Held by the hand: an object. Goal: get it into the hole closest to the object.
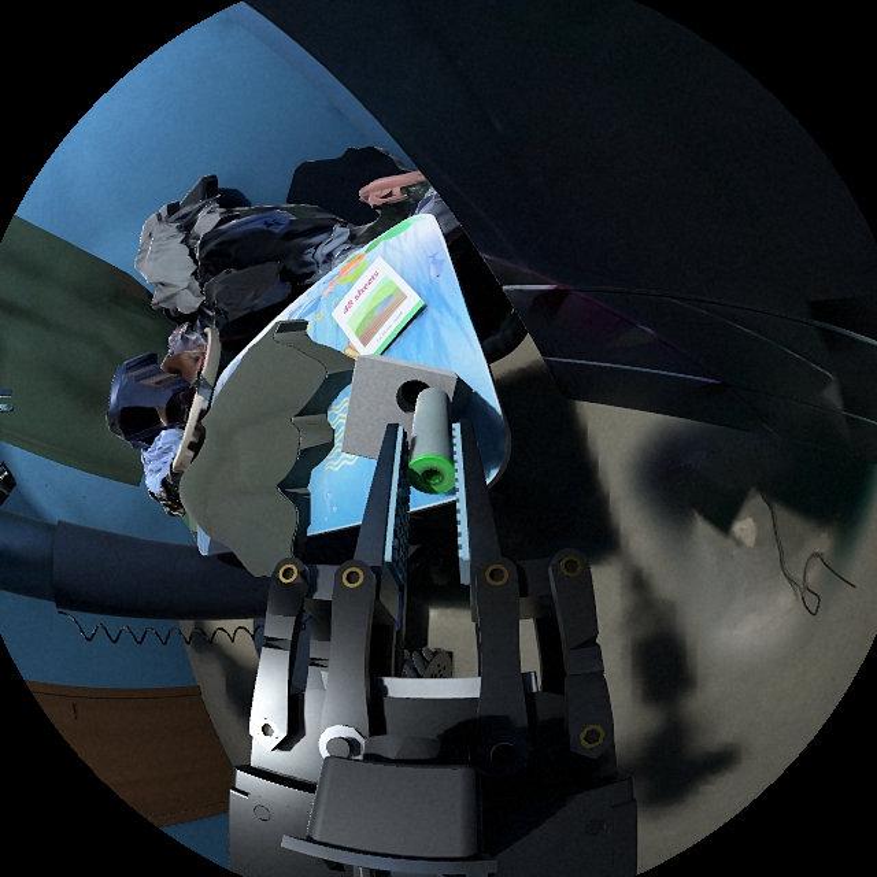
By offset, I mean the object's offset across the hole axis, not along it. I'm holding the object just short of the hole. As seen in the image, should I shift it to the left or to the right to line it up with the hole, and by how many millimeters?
To the left, 10.9 mm

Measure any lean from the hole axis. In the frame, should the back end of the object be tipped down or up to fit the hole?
up

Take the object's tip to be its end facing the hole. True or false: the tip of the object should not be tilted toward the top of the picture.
True

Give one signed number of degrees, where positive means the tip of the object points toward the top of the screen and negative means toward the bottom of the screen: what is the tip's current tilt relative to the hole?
16
